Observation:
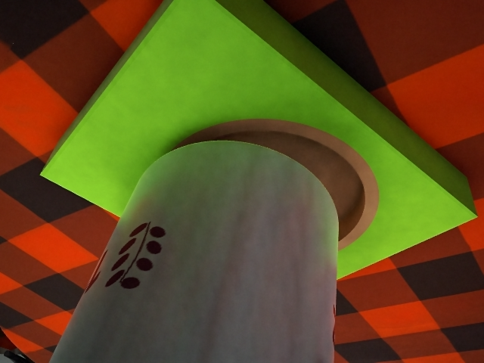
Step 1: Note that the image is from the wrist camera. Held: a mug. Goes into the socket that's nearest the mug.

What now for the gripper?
Swing the mug's back end 3° right and 5° farther from the camera, pivoting on its leading end. Move the mug 12 mm right and 6 mm farther from the camera. Then push it straight in.
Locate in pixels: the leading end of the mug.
(234, 218)
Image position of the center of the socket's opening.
(264, 204)
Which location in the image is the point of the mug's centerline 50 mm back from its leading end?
(208, 328)
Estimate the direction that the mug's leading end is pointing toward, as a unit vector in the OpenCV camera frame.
[0.16, -0.66, 0.73]
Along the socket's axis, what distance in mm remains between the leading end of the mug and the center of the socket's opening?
15 mm
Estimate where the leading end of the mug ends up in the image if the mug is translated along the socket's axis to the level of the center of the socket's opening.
(238, 191)
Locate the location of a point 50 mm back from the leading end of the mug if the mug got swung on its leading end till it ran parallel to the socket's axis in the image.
(216, 336)
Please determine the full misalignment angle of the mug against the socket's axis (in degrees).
6°
